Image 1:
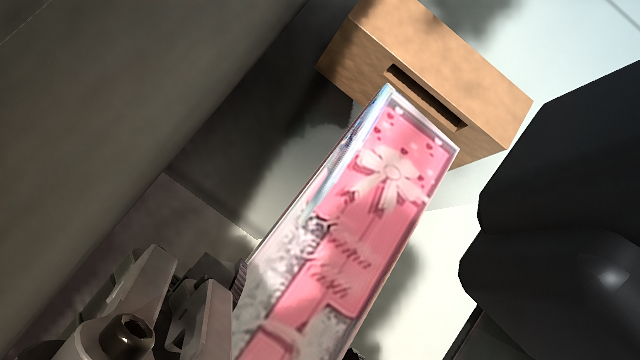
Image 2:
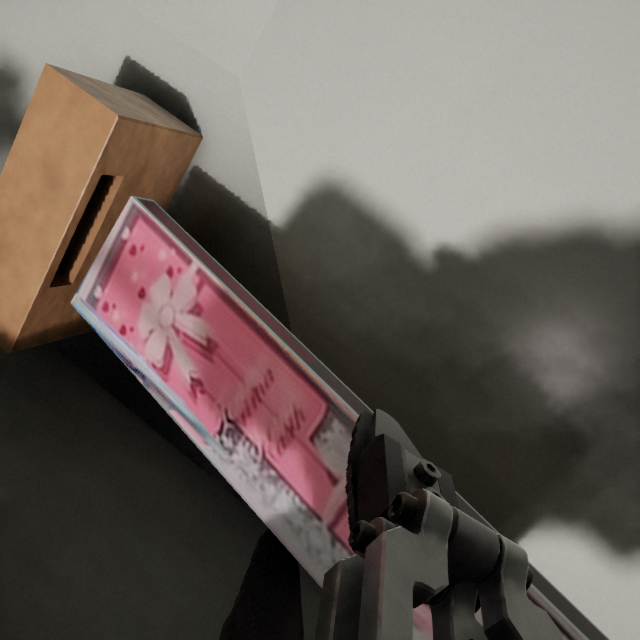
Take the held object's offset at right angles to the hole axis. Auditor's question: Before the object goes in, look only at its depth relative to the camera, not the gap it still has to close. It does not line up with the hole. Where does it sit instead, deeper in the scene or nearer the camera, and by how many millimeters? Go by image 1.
Nearer the camera, 3.4 mm
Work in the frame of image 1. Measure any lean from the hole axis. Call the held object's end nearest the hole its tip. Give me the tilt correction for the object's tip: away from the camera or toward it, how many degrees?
Toward the camera, 11°
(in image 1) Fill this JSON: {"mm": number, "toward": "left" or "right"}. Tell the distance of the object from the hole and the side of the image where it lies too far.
{"mm": 2.8, "toward": "right"}
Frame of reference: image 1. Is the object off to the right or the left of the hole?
It's off to the right.
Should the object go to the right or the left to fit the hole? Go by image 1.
It should go to the left.
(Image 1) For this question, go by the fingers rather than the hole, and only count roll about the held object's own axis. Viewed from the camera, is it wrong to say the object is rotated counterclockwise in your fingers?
Yes
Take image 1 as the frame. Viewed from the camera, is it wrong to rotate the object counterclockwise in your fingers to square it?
No
